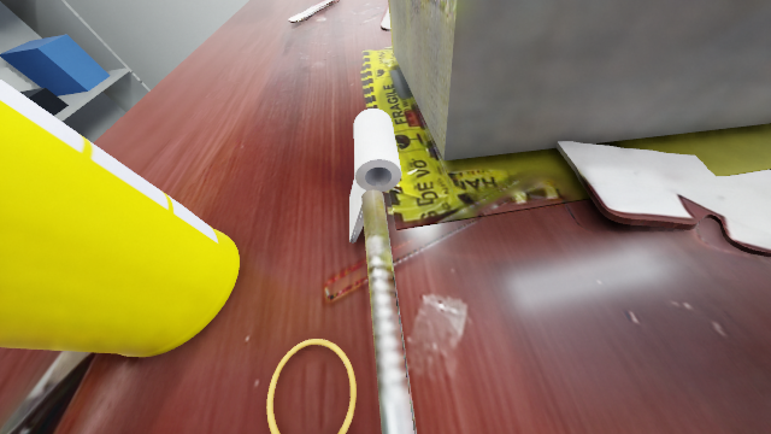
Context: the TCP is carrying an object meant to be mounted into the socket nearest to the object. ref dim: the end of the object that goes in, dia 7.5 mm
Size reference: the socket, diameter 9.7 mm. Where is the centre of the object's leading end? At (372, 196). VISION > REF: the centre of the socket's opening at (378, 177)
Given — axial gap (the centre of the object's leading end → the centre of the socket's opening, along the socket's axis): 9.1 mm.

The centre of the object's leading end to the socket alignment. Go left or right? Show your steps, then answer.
Leading end at (372, 196), socket at (378, 177)
Gap along the axis ≈ 9.1 mm
Pushed straight in, it lands at (370, 177)
Its miss has a component of 7.5 px left
Scale that way ≈ 2.77 px/mm
Offset = 7.5 / 2.77 = 2.7 mm
Answer: Right
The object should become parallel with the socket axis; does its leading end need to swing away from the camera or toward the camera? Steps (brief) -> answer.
If it were straight, the object would be seen about 50° from end-on
It's seen about 56° from end-on
Its rear end leans 56 - 50 = 6° away from the camera, so its leading end points toward the camera
Answer: Away
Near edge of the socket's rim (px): (377, 167)
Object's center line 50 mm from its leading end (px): (394, 376)
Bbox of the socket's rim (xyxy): [364, 167, 391, 186]
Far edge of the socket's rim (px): (379, 186)
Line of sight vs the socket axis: 45 deg
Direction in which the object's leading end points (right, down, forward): [-0.13, -0.87, 0.47]
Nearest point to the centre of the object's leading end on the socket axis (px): (380, 196)
